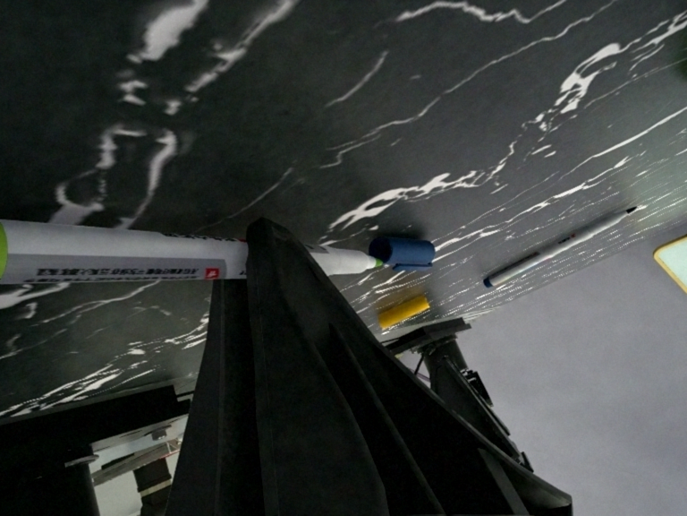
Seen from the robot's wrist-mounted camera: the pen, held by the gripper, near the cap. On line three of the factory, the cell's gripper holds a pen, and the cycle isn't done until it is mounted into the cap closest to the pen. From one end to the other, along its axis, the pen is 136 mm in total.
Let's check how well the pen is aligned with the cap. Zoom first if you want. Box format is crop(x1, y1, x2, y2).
crop(320, 200, 420, 300)
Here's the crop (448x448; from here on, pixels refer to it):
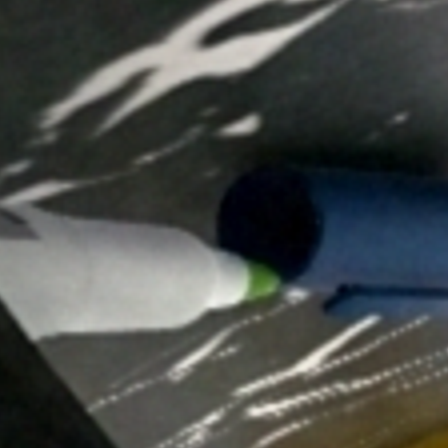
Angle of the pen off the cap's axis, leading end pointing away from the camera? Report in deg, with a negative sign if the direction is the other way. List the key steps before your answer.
If it were straight, the pen would be seen about 29° from end-on
It's seen about 29° from end-on
Its rear end leans 29 - 29 = 0°
So: 0
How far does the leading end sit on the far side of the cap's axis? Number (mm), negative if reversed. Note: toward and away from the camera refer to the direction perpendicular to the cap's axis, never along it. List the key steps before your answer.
Leading end at (273, 280), cap at (268, 226)
Gap along the axis ≈ 2.2 mm
Pushed straight in, it lands at (286, 281)
Its miss has a component of 20.0 px closer to the camera
Scale that way ≈ 10.12 px/mm
Offset = 20.0 / 10.12 = 2.0 mm
So: -2.0
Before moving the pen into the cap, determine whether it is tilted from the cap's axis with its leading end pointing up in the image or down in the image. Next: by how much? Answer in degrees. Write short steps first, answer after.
Leading end at (273, 280)
30 mm back along its center line: (75, 275)
If it were straight, that would be at (75, 277)
The difference has a component of 1.7 px up in the image
At about 13.5 px/mm, that's 1.7 / 13.5 = 0.1 mm
Its rear end leans asin(0.1 / 30) = 0° that way
So: 0 deg
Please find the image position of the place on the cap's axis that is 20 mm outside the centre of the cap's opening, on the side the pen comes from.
(144, 219)
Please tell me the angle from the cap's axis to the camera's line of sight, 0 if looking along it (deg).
30 deg
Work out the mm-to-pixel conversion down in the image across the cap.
11.5
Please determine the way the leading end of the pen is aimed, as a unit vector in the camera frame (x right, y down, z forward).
[0.55, 0.02, 0.83]
